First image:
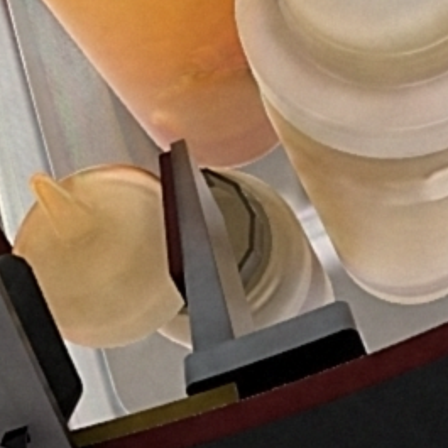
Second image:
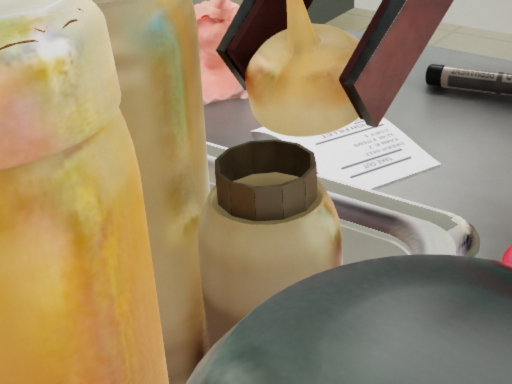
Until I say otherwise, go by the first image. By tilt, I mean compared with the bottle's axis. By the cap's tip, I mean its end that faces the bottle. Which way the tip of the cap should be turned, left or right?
It should be turned to the left.
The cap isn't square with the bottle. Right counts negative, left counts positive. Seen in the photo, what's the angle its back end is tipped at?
5°
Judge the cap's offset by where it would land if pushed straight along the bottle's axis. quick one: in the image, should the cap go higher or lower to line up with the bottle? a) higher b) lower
a
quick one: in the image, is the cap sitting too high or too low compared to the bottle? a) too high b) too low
b
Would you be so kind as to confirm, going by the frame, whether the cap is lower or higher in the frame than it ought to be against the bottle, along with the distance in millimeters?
Lower, 13 mm
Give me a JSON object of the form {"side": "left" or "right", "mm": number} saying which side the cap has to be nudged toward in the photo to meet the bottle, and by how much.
{"side": "right", "mm": 11}
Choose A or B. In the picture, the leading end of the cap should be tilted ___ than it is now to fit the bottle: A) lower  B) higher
B
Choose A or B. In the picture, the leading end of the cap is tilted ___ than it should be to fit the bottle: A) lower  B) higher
A
